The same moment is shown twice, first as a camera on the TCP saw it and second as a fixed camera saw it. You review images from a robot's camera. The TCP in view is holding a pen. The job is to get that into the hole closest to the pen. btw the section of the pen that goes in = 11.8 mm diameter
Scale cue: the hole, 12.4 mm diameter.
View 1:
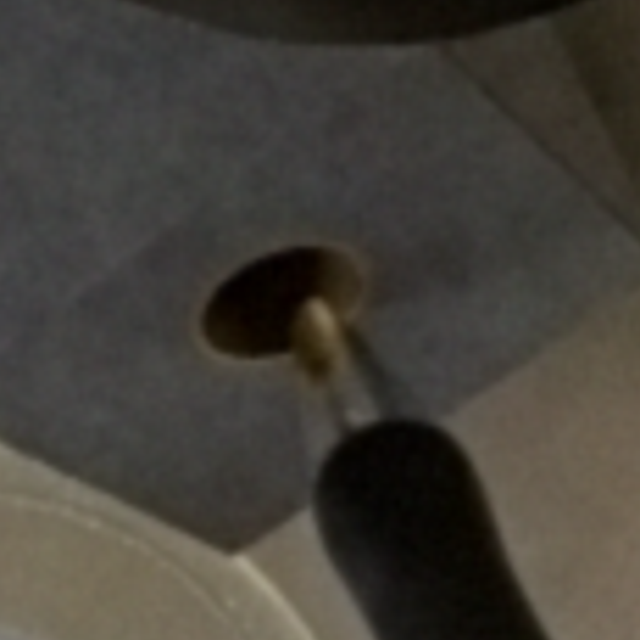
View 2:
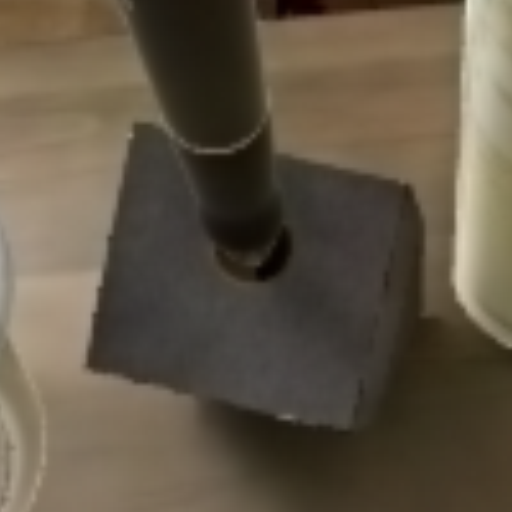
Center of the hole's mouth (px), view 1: [282, 304]

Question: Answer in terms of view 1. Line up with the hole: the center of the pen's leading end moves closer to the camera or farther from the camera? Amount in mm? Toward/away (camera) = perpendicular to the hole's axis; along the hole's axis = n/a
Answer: Closer, 1.8 mm

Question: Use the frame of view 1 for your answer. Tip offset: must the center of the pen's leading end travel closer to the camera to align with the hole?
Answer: Yes
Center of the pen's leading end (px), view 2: [254, 258]
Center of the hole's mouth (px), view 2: [252, 243]
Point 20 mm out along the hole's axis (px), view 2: [216, 225]
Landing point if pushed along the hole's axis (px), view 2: [254, 259]
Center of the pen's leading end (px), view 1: [310, 312]
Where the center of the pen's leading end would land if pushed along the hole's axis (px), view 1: [309, 308]

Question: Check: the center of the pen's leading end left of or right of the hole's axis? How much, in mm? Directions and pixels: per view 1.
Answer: Right, 1.7 mm

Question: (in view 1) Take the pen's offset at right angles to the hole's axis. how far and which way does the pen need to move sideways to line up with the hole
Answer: 1.7 mm left
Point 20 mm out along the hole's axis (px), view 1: [374, 527]
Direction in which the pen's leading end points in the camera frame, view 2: [-0.07, 0.11, 0.99]
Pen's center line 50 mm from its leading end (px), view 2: [216, 110]
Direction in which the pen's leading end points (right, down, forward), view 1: [-0.32, -0.71, 0.62]

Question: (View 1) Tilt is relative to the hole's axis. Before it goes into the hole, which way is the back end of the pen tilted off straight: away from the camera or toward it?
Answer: The back end is tilted 15° toward the camera.
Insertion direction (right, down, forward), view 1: [-0.36, -0.84, 0.40]
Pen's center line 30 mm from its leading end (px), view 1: [438, 592]
